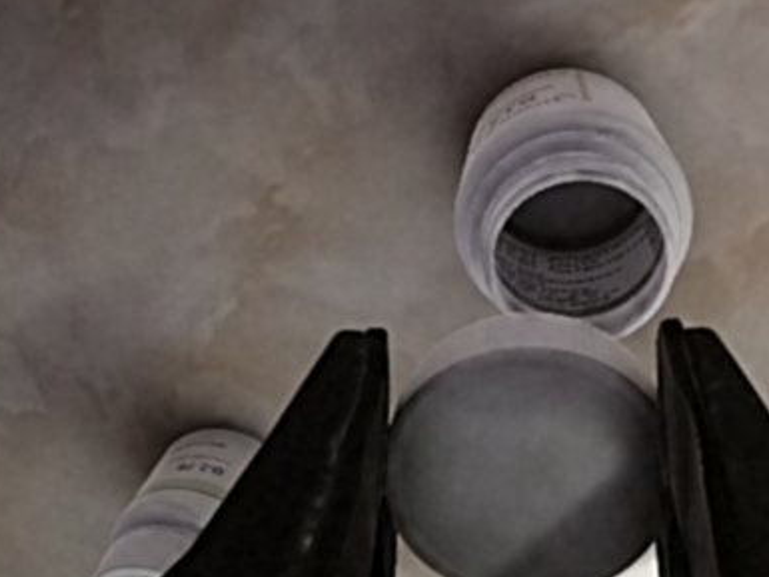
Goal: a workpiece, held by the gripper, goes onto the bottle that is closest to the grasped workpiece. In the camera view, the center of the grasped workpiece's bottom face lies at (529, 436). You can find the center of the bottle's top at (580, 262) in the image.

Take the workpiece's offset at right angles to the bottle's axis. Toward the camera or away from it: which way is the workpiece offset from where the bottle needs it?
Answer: Away
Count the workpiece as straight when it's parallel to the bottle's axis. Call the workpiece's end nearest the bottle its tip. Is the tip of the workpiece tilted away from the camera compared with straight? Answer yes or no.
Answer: yes
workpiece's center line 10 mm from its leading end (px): (529, 471)
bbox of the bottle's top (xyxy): [482, 170, 675, 347]
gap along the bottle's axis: 24.8 mm
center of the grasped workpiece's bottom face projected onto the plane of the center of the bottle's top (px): (529, 346)
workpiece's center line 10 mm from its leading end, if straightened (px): (530, 482)
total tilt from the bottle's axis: 7°
